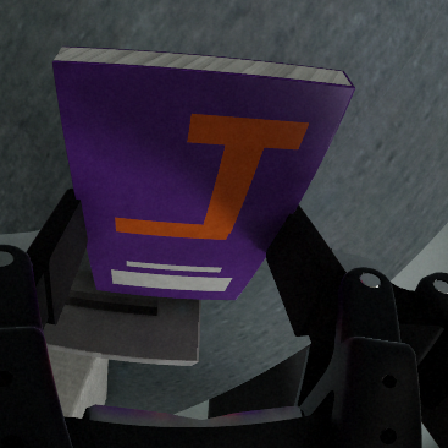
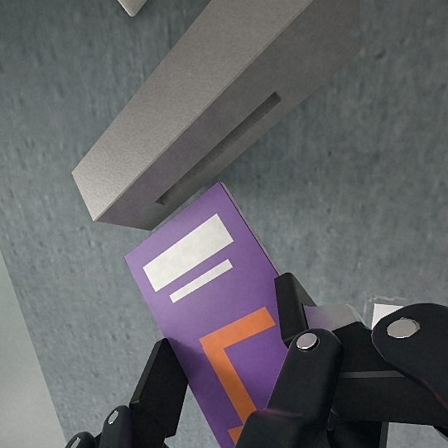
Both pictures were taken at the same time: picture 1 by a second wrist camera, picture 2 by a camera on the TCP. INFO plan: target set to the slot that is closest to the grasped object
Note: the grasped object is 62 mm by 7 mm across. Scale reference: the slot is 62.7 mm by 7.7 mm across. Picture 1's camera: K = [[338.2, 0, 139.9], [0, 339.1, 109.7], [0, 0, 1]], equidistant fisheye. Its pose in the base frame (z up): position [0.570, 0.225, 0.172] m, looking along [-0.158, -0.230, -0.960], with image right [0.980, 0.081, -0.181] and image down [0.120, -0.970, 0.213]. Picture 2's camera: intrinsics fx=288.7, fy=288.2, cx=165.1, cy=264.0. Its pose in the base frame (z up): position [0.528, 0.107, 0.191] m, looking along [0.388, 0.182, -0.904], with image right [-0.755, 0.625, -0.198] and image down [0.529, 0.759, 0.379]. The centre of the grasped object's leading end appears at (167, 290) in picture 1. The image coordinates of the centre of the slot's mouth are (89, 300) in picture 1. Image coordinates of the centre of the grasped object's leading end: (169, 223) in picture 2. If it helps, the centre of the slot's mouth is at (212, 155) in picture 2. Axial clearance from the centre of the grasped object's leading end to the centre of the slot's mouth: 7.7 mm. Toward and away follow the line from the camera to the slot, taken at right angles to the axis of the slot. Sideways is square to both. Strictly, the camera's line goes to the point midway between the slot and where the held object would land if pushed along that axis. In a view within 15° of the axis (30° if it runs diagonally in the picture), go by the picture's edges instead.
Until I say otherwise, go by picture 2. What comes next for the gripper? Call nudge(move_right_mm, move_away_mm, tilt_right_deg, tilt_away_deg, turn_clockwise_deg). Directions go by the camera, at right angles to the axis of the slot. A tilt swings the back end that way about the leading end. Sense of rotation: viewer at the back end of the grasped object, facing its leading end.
nudge(31.1, -16.9, 0, -6, 0)
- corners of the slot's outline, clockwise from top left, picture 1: (28, 282), (158, 300), (157, 315), (24, 296)
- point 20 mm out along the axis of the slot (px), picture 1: (82, 288)
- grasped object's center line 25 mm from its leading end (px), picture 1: (172, 267)
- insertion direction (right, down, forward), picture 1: [0.02, 0.73, 0.69]
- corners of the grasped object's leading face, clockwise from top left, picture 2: (122, 257), (218, 180), (224, 183), (131, 256)
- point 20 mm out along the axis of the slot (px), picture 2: (237, 193)
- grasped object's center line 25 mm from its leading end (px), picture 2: (194, 268)
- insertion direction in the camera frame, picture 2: [-0.44, -0.85, 0.30]
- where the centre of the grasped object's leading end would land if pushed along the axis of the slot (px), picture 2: (162, 210)
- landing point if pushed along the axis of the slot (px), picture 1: (166, 295)
